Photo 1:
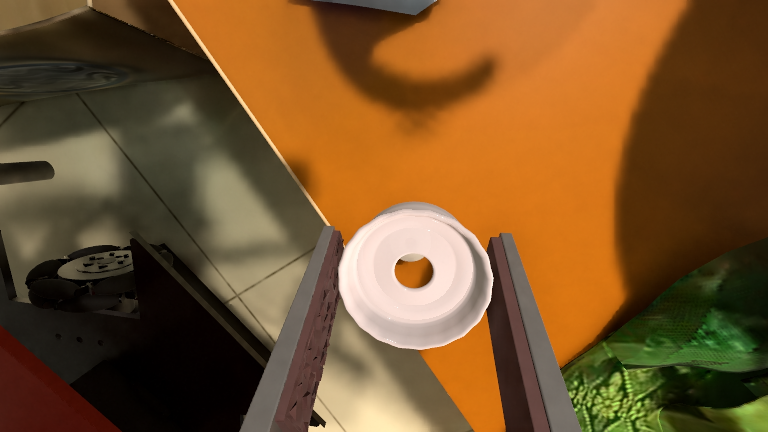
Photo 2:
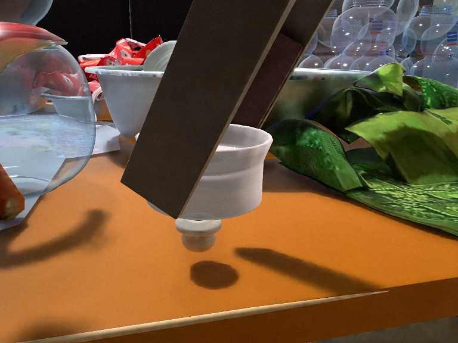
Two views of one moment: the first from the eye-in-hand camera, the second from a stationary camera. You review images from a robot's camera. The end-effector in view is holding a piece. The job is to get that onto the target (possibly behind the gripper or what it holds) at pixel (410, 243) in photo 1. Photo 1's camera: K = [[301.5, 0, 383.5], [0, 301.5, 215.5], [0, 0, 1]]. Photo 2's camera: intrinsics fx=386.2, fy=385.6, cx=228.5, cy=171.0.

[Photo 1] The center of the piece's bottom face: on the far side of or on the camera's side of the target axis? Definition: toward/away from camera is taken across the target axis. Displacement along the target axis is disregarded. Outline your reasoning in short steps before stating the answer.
Photo 1: leading end at (414, 255), target at (410, 243)
Photo 2: leading end at (204, 196), target at (198, 217)
Let g be the gap along the axis, d the offset away from photo 1's camera, and s the offset to the right in photo 1
s ≈ 1.6 mm
In photo 1 it looks 4.4 mm out along the axis: 0.34 g + 0.94 d - 0.02 s = 4.4
In photo 2 it looks 7.5 mm out along the axis: 0.92 g - 0.15 d + 0.36 s = 7.5
Solving: g = 7.8 mm, d = 1.9 mm
Final answer: Far side
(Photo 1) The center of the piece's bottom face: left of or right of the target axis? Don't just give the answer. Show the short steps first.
Leading end at (414, 255), target at (410, 243)
Gap along the axis ≈ 7.8 mm
Pushed straight on, it lands at (414, 247)
Its miss has a component of 4.1 px right
Scale that way ≈ 2.5 px/mm
Offset = 4.1 / 2.5 = 1.6 mm
Final answer: Right
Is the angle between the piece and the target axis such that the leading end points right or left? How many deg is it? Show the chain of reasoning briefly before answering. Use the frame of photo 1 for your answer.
Leading end at (414, 255)
20 mm back along its center line: (413, 279)
If it were straight, that would be at (414, 279)
The difference has a component of 1.0 px left
At about 3.2 px/mm, that's 1.0 / 3.2 = 0.3 mm
Its tail end leans asin(0.3 / 20) = 1° that way, so its leading end points right
Final answer: 1 deg right
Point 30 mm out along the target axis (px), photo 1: (409, 276)
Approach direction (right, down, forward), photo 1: [0.10, -0.25, 0.96]
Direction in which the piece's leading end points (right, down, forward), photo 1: [0.11, -0.27, 0.96]
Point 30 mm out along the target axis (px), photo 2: (197, 137)
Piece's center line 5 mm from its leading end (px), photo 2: (204, 183)
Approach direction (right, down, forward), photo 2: [-0.02, 0.96, 0.28]
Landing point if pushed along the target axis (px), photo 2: (204, 216)
